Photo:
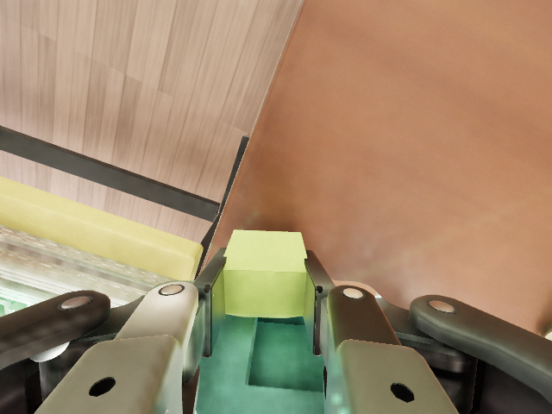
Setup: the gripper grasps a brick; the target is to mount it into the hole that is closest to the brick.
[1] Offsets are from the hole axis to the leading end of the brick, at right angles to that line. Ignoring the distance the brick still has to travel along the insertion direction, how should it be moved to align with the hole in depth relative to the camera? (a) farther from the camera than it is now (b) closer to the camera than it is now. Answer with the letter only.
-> b
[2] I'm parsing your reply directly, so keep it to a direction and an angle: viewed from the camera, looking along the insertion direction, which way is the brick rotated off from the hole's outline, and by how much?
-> counterclockwise 3°
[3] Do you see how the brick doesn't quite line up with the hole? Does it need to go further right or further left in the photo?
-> It needs to go further right.
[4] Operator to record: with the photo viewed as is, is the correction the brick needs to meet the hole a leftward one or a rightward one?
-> Rightward
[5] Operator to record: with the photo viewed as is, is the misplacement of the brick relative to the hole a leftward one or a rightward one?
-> Leftward
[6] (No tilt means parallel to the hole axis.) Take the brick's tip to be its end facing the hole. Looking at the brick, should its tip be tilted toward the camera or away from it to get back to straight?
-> away
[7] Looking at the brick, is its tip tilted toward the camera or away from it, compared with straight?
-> toward
